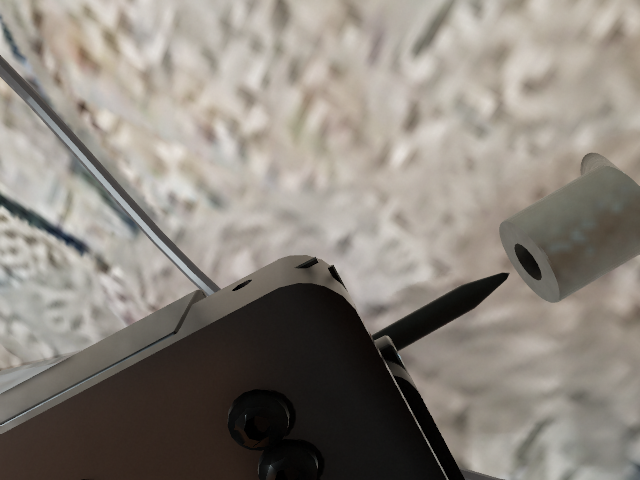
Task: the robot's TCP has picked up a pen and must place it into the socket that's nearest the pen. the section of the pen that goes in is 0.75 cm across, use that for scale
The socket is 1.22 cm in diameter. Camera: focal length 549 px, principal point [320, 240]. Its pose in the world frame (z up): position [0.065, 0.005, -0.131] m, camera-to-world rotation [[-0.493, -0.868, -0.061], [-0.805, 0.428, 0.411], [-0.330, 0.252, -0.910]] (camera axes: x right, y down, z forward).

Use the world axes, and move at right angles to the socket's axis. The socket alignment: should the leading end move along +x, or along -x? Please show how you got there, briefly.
Move down in the image ≈ -0.1 mm, along [-0.96, -0.12, 0.25]
Move farther from the camera ≈ 3.0 mm, along [-0.28, 0.42, -0.86]
x: -0.1 × -0.96 + 3.0 × -0.28 = -0.7 mm
Answer: -x
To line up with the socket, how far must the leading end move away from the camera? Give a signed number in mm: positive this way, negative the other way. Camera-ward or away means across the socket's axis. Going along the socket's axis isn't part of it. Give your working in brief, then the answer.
Leading end at [510, 272], socket at [527, 261]
Gap along the axis ≈ 6.9 mm
Pushed straight in, it lands at [531, 260]
Its miss has a component of 3.5 px closer to the camera
Scale that way ≈ 1.18 px/mm
Offset = 3.5 / 1.18 = 3.0 mm
Answer: +3.0
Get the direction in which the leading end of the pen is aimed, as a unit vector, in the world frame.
[-0.01, -0.90, -0.44]
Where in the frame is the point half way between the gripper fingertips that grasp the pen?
[285, 390]
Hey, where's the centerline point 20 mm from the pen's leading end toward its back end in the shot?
[448, 307]
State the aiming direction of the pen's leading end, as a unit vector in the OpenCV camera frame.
[0.87, -0.48, 0.03]
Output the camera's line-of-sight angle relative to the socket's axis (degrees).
71
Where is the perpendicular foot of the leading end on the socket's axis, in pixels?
[507, 273]
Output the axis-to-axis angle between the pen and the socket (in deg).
1
